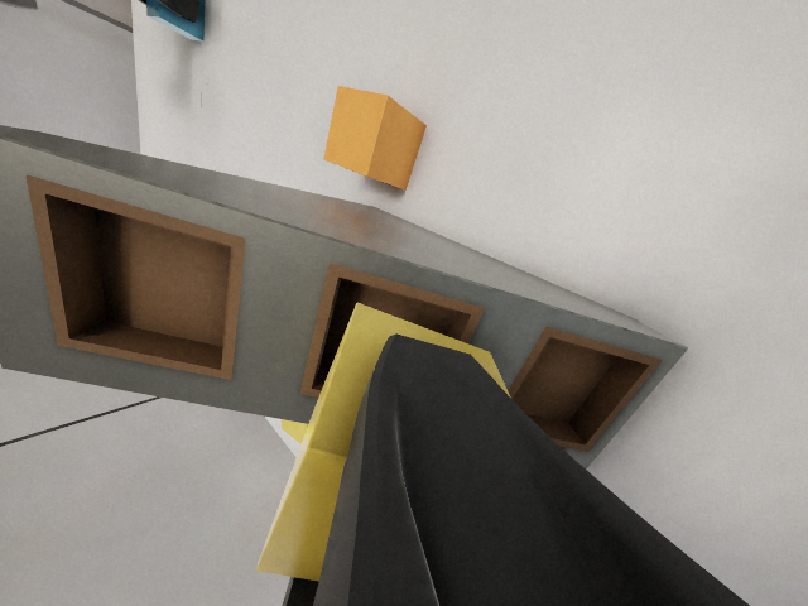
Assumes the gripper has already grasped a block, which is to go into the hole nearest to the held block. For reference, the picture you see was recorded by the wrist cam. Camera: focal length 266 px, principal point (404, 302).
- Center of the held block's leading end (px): (398, 378)
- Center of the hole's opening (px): (387, 353)
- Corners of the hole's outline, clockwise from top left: (338, 276), (471, 314), (426, 412), (311, 388)
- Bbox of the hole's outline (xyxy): [311, 276, 471, 412]
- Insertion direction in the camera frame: [-0.06, -0.39, 0.92]
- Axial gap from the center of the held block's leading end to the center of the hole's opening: 13.1 mm
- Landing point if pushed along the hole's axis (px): (396, 354)
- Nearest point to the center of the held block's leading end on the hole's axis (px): (388, 377)
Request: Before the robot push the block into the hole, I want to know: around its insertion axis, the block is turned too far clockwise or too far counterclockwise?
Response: Too far clockwise
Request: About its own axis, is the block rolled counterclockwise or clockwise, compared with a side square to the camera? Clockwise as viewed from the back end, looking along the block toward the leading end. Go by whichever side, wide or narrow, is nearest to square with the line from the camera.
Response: Clockwise
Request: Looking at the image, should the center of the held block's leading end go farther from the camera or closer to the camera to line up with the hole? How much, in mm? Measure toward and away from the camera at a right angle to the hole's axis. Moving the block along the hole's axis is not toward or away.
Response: Closer, 0.5 mm
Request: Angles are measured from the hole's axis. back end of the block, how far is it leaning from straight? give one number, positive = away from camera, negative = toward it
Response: +4.4°
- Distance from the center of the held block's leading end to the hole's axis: 3.1 mm
